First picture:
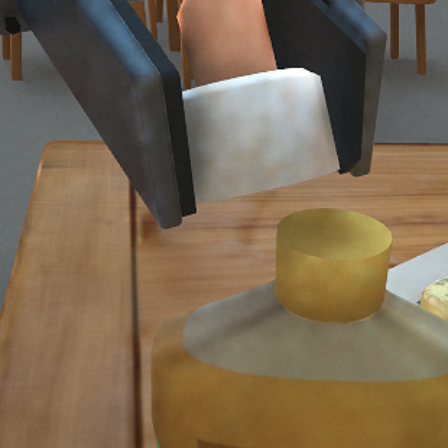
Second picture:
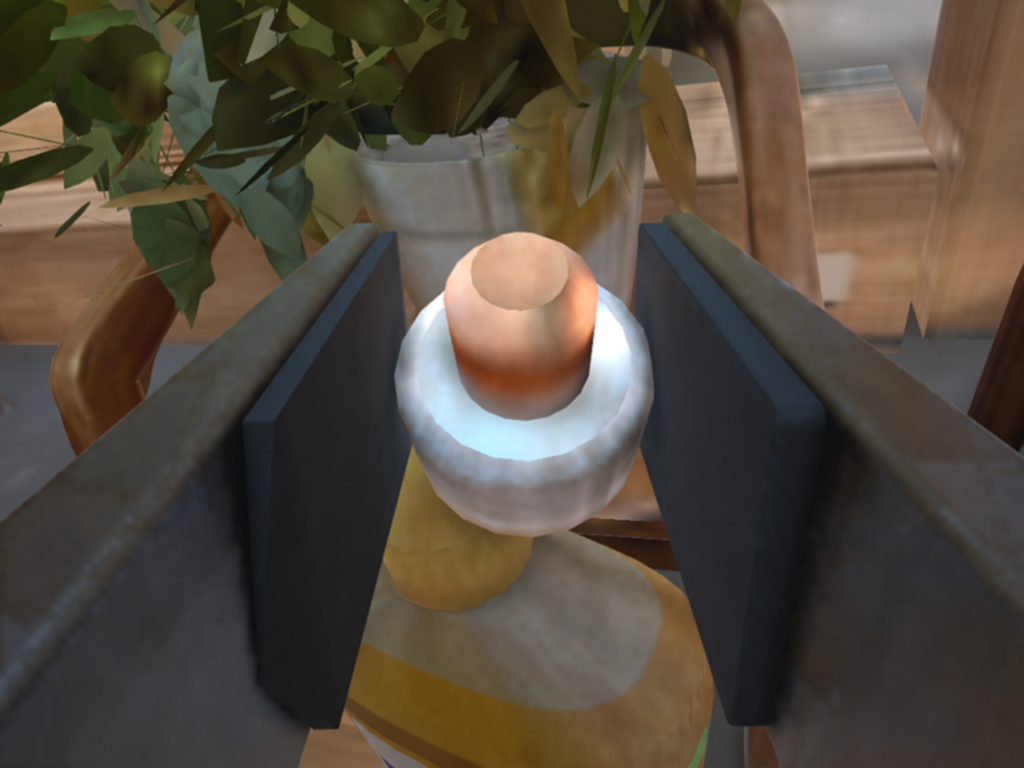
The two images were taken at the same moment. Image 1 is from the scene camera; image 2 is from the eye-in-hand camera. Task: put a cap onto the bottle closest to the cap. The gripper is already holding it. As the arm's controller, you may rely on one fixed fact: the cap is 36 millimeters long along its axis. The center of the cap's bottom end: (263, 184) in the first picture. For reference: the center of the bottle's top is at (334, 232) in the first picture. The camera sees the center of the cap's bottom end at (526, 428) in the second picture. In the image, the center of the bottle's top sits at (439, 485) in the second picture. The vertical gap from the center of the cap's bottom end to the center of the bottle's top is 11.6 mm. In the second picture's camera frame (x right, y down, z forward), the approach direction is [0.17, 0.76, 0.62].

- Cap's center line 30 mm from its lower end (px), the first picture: (222, 20)
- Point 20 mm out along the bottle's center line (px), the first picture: (342, 140)
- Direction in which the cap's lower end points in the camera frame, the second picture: [0.04, 0.47, 0.88]
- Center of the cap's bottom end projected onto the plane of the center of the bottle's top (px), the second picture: (539, 484)
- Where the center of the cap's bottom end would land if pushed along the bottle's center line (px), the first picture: (262, 238)
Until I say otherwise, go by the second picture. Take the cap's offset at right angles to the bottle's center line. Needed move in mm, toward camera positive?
-5.9 mm
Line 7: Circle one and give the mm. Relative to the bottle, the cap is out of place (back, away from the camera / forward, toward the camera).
Forward, toward the camera, 5.9 mm
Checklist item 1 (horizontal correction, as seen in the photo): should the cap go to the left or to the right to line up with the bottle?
Left
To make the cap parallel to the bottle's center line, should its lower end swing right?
Yes
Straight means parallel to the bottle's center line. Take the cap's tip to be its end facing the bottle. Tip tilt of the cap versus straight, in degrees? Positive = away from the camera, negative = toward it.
+24°
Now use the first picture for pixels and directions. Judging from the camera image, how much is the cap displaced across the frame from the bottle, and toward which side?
15.1 mm toward the left
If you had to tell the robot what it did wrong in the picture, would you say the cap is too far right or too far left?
I'd say it's too far left.
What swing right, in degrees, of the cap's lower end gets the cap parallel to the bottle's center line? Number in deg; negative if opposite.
-16
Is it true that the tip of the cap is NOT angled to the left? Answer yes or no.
yes
